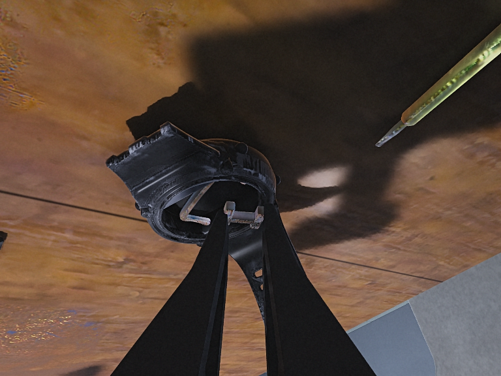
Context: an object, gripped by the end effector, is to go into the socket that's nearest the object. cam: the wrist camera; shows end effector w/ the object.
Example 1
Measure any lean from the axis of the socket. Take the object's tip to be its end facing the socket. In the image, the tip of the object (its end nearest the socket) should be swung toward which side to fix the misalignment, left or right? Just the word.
left
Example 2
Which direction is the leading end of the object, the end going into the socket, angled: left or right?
right
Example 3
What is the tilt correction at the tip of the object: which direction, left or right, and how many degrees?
Left, 13°
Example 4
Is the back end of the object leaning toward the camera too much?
No
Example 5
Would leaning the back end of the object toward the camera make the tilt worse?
No
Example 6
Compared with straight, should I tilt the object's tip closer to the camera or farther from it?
Farther from the camera.
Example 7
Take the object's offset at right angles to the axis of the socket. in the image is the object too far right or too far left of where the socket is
too far right
